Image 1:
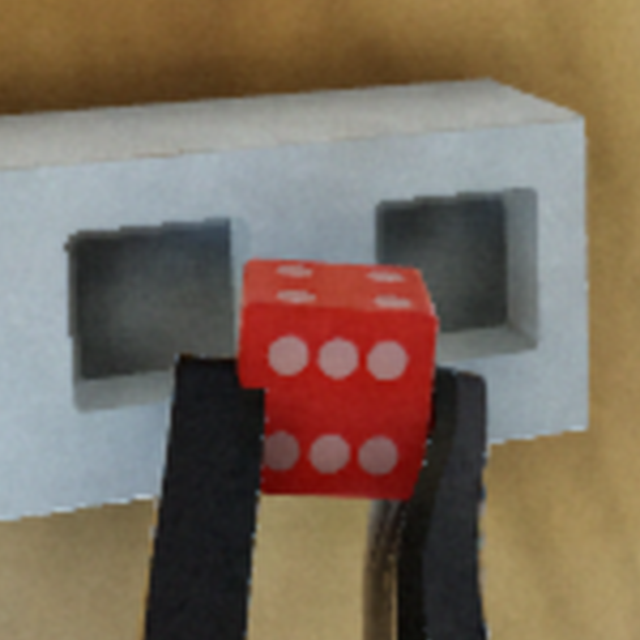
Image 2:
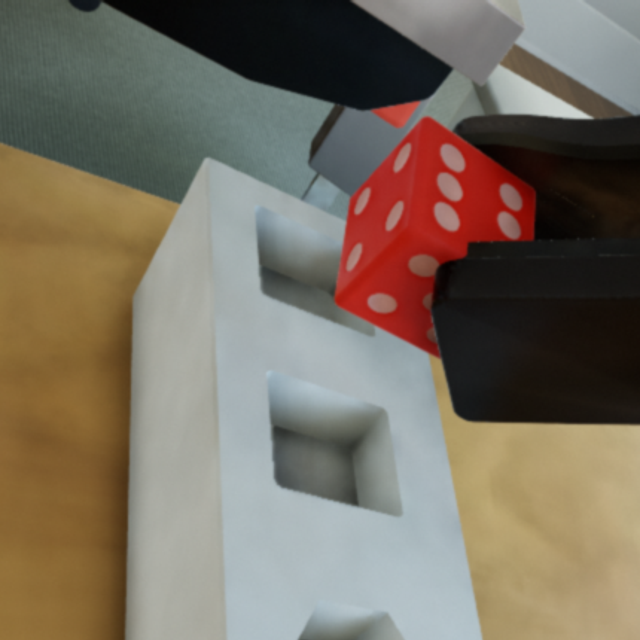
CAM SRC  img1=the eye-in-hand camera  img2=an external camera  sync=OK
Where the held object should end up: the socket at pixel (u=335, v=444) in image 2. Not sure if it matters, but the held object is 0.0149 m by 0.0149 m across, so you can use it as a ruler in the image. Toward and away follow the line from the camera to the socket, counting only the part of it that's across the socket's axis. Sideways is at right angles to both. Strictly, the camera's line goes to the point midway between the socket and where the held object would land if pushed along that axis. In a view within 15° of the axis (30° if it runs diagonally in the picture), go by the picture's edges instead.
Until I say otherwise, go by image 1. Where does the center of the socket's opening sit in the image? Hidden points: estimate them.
(163, 313)
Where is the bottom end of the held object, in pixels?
(326, 346)
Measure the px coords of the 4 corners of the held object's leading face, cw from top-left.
(245, 255), (421, 266), (405, 435), (230, 426)
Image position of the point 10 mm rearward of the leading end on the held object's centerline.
(331, 385)
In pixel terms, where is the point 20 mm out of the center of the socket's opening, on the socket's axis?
(206, 380)
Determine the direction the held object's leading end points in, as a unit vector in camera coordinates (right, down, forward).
[-0.13, -0.12, 0.98]
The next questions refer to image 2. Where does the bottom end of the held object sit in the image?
(397, 282)
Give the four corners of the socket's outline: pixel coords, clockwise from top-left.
(266, 368), (387, 409), (403, 518), (274, 485)
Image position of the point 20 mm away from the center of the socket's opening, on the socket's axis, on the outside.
(432, 334)
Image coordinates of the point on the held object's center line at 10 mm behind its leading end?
(450, 233)
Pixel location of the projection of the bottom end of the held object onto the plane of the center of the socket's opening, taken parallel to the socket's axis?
(325, 372)
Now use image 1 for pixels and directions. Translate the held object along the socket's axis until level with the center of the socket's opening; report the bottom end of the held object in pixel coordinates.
(280, 296)
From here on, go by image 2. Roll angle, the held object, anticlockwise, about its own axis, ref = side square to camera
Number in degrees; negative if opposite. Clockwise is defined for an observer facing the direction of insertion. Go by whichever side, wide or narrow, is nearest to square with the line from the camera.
30.1
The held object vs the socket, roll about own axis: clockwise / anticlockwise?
Clockwise
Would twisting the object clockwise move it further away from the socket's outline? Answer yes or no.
Yes
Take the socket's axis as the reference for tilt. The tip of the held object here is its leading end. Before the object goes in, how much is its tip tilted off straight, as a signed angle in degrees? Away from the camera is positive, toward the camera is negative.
+11.1°
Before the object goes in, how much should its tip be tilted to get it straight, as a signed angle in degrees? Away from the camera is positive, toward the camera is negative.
-11.1°
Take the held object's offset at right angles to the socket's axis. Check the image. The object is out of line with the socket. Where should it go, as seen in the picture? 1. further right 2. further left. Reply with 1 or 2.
1
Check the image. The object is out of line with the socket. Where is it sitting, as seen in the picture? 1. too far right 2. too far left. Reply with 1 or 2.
2
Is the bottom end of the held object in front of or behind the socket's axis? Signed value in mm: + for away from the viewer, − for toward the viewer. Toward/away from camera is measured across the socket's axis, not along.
9.0
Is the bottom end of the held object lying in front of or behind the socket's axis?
Behind
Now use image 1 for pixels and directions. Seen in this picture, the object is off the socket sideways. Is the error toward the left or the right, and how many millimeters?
Toward the right, 11.0 mm
